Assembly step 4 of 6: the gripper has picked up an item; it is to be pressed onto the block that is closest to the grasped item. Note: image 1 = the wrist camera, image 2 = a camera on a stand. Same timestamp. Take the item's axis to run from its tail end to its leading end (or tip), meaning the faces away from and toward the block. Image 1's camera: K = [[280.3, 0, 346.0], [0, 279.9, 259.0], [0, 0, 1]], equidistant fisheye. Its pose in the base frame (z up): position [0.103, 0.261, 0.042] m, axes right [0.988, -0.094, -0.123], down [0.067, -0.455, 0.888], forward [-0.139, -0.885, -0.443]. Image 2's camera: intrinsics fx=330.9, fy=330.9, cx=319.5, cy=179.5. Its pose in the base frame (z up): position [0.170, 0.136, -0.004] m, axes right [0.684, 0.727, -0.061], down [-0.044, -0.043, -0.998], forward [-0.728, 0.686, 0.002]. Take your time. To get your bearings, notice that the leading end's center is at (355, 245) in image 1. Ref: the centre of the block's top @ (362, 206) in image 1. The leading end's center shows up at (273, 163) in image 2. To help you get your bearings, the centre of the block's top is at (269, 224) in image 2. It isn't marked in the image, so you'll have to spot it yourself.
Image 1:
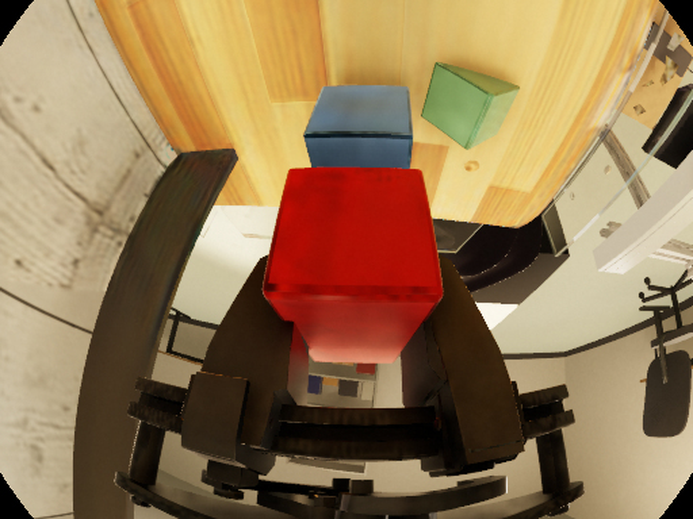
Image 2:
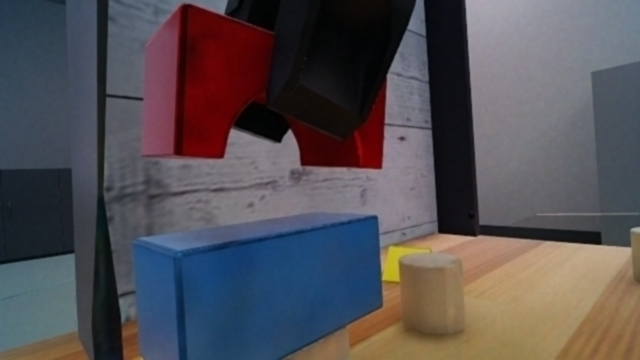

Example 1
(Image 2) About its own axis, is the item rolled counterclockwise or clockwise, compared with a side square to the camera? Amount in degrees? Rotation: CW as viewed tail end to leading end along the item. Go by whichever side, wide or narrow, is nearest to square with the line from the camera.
32° counterclockwise

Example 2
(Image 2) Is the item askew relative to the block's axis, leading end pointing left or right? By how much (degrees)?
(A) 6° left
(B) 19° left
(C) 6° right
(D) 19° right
A

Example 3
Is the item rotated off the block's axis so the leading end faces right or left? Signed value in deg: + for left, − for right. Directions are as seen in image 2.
6

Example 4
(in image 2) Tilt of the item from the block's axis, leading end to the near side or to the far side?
Far side

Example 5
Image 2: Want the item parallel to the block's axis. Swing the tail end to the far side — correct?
Yes

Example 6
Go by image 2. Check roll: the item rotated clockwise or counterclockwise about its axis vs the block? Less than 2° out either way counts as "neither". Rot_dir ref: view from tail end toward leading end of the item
Clockwise

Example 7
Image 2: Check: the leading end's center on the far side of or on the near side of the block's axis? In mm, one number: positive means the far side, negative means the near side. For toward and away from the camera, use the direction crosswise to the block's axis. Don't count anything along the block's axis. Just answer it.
1.7

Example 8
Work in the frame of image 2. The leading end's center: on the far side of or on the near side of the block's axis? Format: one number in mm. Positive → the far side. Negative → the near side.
1.7
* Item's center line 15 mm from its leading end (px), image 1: (354, 292)
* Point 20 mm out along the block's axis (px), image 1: (355, 259)
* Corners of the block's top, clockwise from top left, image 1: (300, 134), (414, 135), (399, 252), (331, 248)
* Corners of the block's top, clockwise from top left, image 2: (130, 238), (315, 211), (380, 214), (174, 252)
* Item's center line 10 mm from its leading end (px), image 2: (274, 127)
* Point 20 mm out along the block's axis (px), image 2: (265, 151)
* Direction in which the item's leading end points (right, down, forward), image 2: [-0.05, 1.00, 0.02]
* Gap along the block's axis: 16.7 mm
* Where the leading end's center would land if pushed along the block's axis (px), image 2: (276, 223)
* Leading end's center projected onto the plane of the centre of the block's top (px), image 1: (361, 201)
